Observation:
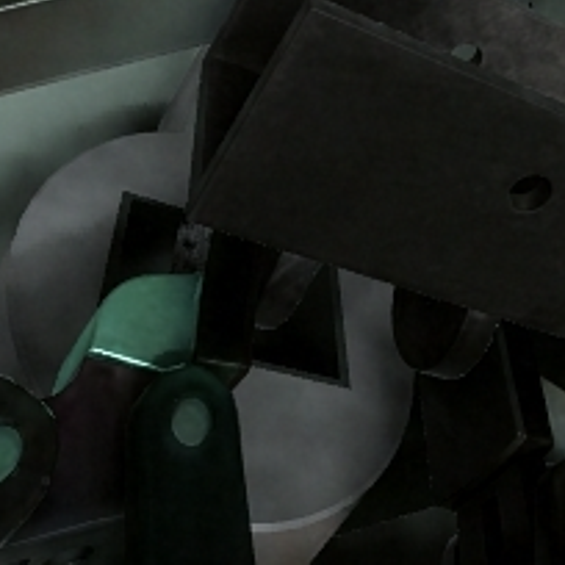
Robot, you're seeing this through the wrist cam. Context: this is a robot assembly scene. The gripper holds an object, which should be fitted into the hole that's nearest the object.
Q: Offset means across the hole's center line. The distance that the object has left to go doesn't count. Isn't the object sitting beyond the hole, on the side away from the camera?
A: No

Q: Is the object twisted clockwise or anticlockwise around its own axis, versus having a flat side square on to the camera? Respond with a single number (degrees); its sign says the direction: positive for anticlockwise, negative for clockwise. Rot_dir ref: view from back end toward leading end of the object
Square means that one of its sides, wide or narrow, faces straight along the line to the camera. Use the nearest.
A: 32.0

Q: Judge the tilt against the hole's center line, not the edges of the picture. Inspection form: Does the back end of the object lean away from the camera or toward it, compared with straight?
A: The back end leans 3.3° away from the camera.

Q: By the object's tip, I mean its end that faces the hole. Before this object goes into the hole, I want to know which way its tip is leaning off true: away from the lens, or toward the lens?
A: Toward the lens

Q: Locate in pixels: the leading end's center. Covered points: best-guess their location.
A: (325, 318)

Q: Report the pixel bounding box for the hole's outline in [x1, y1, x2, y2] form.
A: [105, 198, 340, 380]

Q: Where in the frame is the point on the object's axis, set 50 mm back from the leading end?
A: (490, 69)

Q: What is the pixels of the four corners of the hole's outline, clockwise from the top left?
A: (131, 198), (328, 256), (340, 380), (105, 324)

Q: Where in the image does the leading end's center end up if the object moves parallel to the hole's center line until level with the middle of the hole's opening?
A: (271, 395)
